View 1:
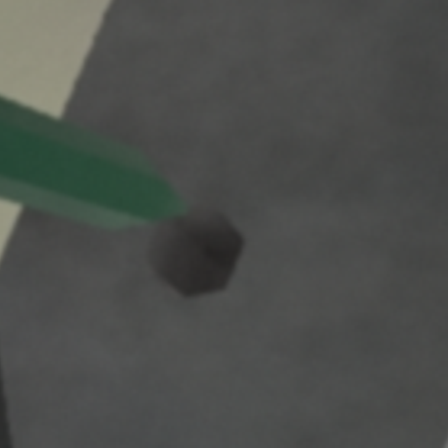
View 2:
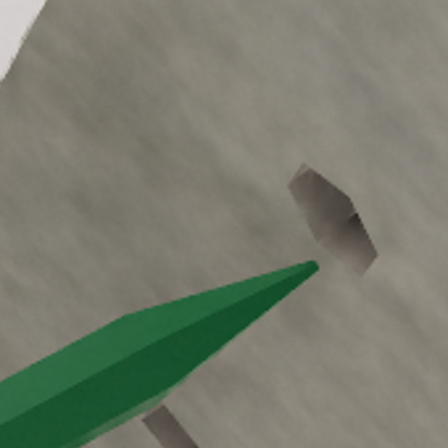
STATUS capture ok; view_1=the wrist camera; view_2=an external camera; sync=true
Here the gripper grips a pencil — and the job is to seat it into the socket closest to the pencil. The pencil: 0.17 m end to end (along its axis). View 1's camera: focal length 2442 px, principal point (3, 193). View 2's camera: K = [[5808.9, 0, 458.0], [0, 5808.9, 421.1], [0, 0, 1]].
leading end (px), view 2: (314, 266)
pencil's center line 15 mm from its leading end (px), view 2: (160, 349)
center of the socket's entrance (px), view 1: (193, 251)
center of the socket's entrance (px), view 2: (332, 219)
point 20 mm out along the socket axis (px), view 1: (122, 186)
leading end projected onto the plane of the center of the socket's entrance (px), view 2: (336, 250)
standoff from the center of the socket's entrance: 2.1 mm
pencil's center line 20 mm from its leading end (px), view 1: (115, 186)
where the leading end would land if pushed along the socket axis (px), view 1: (190, 215)
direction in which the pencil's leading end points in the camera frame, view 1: [0.35, 0.10, 0.93]
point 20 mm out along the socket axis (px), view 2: (126, 368)
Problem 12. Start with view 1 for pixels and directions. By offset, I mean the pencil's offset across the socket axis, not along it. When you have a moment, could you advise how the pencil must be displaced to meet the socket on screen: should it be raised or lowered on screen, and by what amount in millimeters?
Lowered, 3.4 mm
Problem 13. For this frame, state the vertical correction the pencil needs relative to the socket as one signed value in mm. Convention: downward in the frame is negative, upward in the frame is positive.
-3.4 mm
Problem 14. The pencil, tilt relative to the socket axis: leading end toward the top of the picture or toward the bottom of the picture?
up
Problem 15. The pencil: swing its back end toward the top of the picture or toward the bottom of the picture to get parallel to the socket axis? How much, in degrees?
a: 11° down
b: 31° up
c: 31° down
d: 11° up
d
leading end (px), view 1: (183, 209)
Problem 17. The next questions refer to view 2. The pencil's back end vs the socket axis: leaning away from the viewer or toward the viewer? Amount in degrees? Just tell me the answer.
9° toward
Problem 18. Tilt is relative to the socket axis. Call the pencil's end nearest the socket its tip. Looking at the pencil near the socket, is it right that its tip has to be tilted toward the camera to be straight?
Yes
